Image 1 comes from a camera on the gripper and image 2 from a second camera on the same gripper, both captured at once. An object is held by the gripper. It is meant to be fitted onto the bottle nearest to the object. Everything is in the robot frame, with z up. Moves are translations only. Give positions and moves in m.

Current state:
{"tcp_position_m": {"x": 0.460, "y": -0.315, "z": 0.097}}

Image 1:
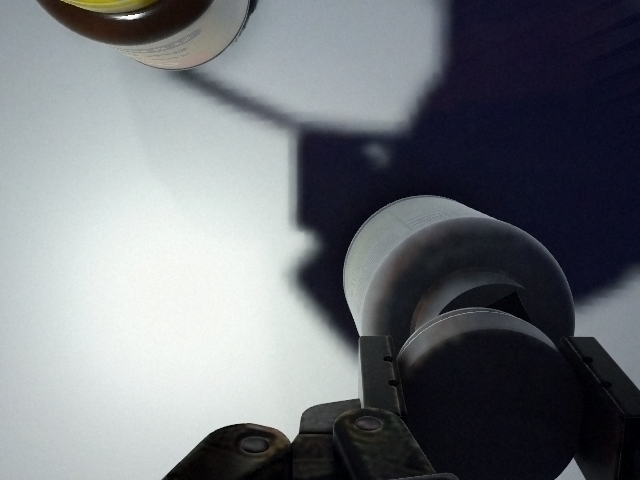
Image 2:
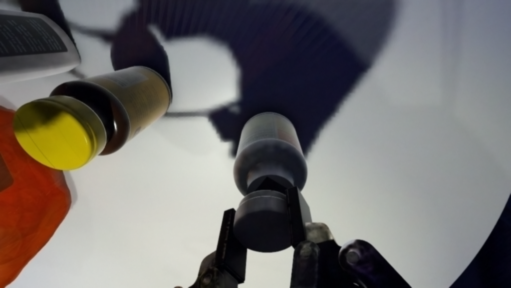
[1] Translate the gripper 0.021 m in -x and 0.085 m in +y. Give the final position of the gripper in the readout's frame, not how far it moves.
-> {"x": 0.439, "y": -0.230, "z": 0.097}
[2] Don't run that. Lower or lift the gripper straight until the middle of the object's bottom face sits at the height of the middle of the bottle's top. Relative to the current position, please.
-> {"x": 0.000, "y": 0.000, "z": -0.006}
